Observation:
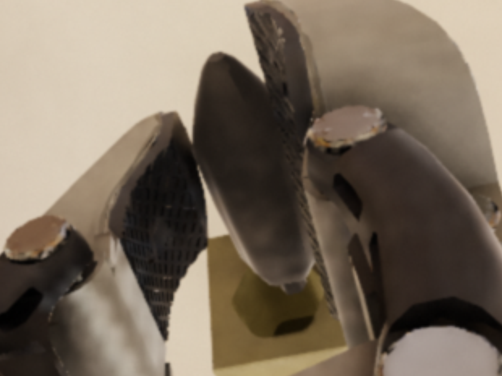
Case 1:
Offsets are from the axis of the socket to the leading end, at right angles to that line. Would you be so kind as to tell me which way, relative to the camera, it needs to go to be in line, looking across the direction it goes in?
Away from the camera
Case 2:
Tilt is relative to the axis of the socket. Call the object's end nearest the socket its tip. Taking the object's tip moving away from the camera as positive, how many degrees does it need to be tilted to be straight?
11°
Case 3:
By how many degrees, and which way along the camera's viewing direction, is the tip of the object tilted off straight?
11° toward the camera
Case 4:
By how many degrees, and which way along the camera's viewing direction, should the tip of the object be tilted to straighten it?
11° away from the camera
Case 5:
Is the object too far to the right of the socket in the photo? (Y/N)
Y
